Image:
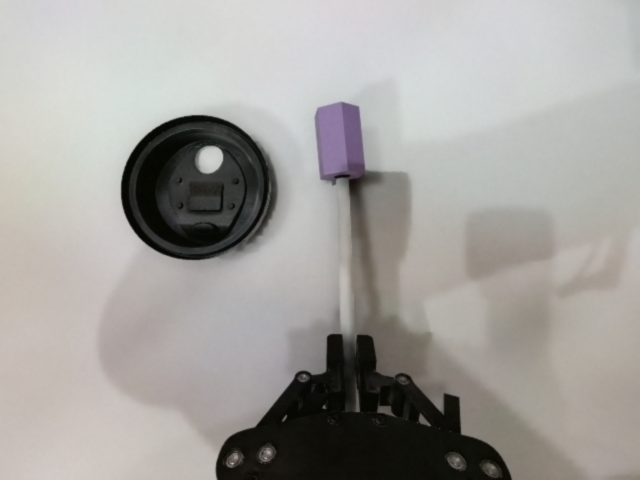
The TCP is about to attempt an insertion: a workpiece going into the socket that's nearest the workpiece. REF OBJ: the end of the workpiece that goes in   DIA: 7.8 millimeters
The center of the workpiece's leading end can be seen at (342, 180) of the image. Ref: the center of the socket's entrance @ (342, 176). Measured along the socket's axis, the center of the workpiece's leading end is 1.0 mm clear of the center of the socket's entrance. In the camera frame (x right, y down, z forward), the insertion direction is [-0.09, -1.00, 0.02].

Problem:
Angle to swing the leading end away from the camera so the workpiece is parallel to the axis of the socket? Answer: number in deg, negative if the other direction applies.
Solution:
-16
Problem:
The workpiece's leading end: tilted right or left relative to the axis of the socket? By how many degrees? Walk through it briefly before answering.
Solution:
Leading end at (342, 180)
50 mm back along its center line: (344, 260)
If it were straight, that would be at (350, 262)
The difference has a component of 5.4 px left
At about 1.72 px/mm, that's 5.4 / 1.72 = 3.1 mm
Its back end leans asin(3.1 / 50) = 4° that way, so its leading end points right
Answer: Right, 4°
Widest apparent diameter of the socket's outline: 17 px
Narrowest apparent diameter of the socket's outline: 3 px
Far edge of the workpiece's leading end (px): (342, 183)
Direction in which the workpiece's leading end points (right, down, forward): [0.00, -0.96, 0.29]
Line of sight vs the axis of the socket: 78°
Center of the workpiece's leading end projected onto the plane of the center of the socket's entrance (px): (342, 178)
